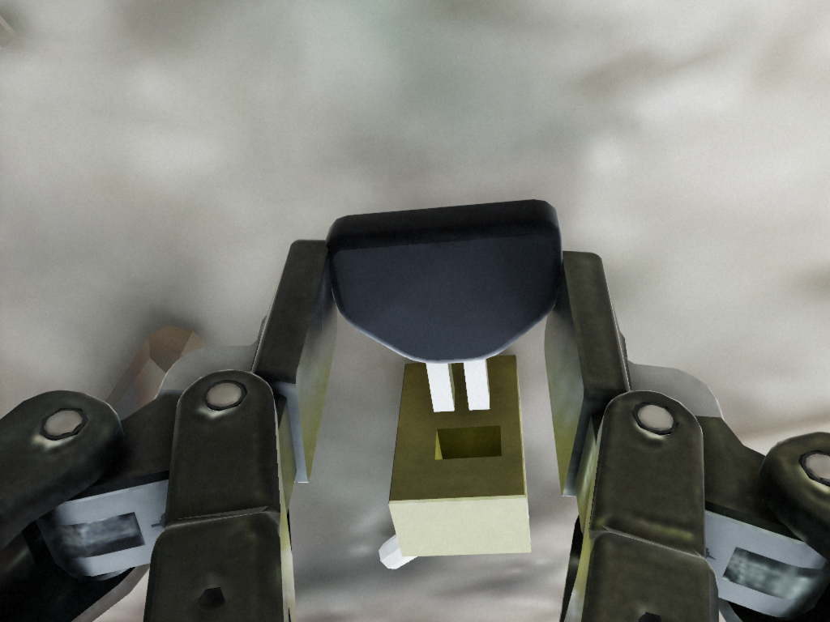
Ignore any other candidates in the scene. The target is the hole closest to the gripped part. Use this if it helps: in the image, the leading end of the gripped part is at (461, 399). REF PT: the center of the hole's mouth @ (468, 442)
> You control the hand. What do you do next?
It's lined up and straight, so push it straight in.

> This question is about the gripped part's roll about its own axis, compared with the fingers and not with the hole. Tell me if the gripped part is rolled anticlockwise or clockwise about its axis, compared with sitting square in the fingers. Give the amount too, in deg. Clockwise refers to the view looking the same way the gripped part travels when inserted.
0.8 degrees clockwise
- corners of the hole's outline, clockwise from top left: (436, 429), (500, 425), (501, 456), (434, 459)
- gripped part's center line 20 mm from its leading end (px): (451, 320)
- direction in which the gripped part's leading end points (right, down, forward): [0.13, 0.80, 0.59]
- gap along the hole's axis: 12 mm
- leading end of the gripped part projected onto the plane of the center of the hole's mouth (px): (468, 442)
